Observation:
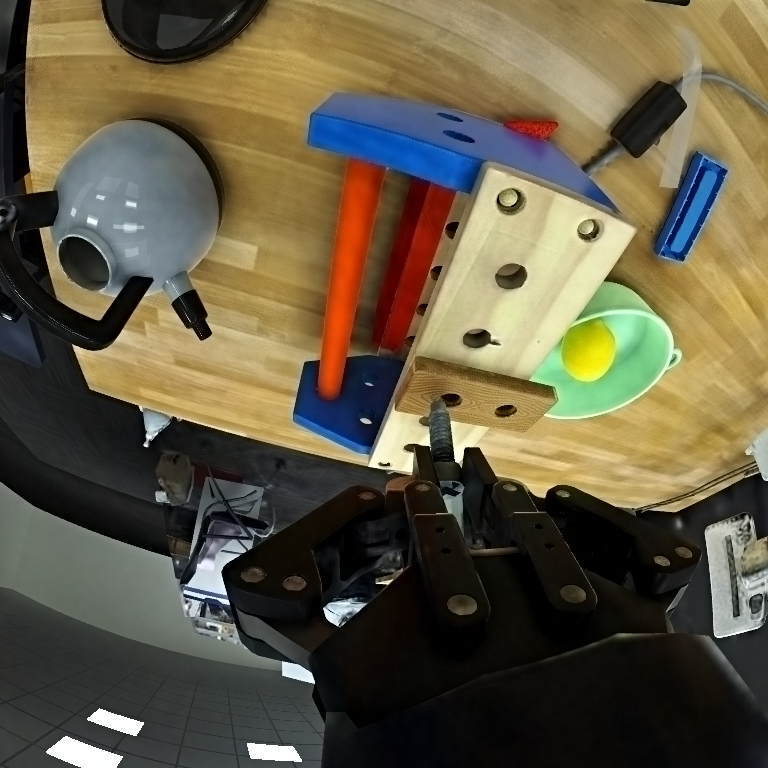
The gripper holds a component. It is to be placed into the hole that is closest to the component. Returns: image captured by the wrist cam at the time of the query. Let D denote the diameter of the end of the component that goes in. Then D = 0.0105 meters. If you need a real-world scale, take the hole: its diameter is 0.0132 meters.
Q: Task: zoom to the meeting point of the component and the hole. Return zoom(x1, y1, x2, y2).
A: zoom(370, 350, 500, 480)
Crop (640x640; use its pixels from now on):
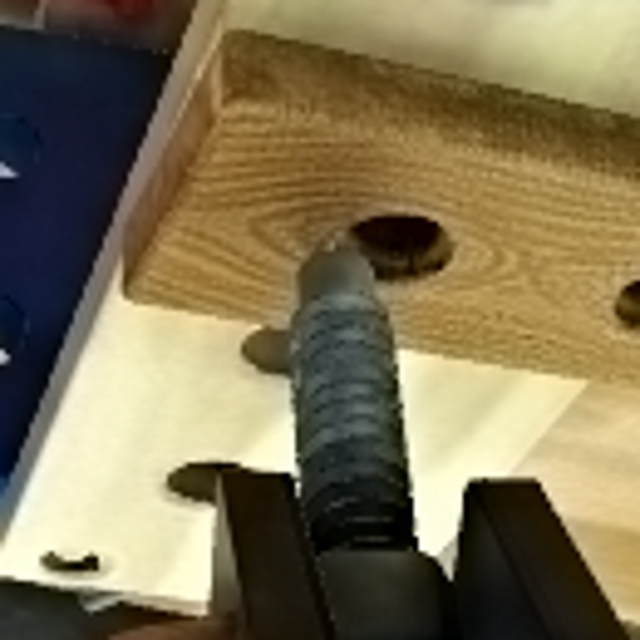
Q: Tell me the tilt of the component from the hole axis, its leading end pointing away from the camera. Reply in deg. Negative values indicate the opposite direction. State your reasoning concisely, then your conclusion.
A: Leading end at [334, 272]
30 mm back along its center line: [355, 496]
If it were straight, that would be at [344, 523]
The difference has a component of 22.2 px nearer to the camera
At about 4.42 px/mm, that's 22.2 / 4.42 = 5.0 mm
Its tail end leans asin(5.0 / 30) = 10° that way, so its leading end points further from the camera
So: 10
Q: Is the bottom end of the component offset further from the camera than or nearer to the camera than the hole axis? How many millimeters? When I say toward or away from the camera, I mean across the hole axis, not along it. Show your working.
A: Leading end at [334, 272], hole at [393, 250]
Gap along the axis ≈ 6.3 mm
Pushed straight in, it lands at [332, 224]
Its miss has a component of 29.5 px nearer to the camera
Scale that way ≈ 5.07 px/mm
Offset = 29.5 / 5.07 = 5.8 mm
So: 5.8 mm nearer
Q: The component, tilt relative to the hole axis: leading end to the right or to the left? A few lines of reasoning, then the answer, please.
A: Leading end at [334, 272]
30 mm back along its center line: [355, 496]
If it were straight, that would be at [344, 523]
The difference has a component of 13.1 px to the right
At about 10.12 px/mm, that's 13.1 / 10.12 = 1.3 mm
Its tail end leans asin(1.3 / 30) = 2° that way, so its leading end points to the left
So: Left
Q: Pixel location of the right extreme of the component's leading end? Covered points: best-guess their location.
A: [373, 269]
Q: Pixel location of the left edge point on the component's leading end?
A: [295, 276]
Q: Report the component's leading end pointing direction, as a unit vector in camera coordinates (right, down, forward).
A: [0.03, -0.69, 0.73]
